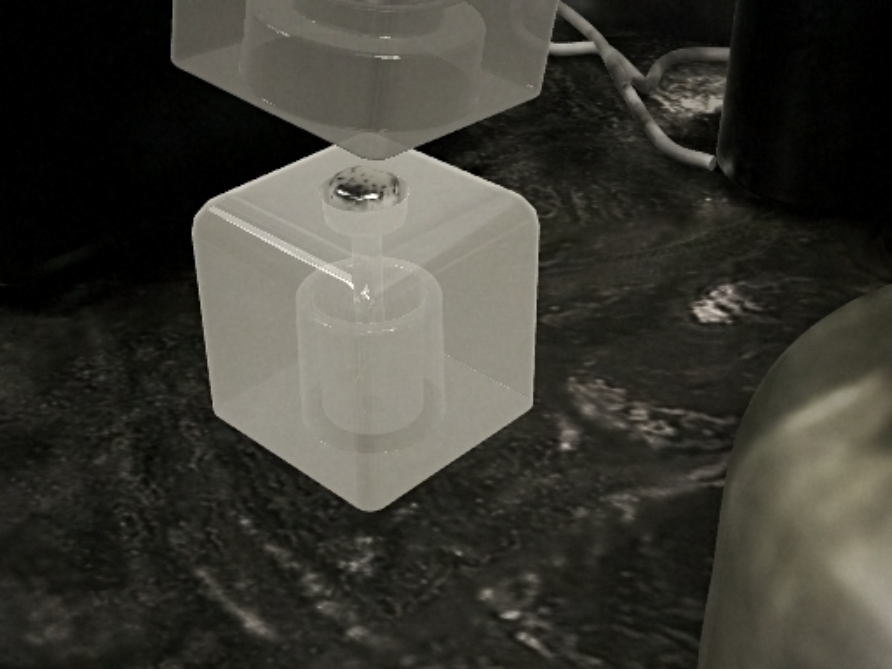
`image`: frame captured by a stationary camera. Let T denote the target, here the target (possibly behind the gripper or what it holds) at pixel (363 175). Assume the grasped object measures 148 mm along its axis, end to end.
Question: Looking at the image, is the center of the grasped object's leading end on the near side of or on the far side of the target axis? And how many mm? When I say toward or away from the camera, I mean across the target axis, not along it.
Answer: 0.2 mm to the far side
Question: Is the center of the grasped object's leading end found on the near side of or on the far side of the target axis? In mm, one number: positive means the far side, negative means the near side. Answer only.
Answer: 0.2
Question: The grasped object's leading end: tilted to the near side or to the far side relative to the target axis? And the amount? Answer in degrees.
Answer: 0°
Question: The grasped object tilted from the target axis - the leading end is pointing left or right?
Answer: left
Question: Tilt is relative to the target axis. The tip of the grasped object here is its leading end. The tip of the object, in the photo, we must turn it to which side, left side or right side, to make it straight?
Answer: right
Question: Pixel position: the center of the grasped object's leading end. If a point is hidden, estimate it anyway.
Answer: (359, 79)
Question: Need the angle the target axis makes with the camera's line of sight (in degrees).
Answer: 63
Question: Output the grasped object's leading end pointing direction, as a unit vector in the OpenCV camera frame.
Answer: [-0.14, 0.83, 0.54]
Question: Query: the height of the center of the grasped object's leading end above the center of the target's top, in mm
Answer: 18.2
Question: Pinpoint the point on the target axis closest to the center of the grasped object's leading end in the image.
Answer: (359, 80)
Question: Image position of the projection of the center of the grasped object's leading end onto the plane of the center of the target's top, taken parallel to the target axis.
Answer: (363, 174)
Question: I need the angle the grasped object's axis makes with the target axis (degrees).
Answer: 8
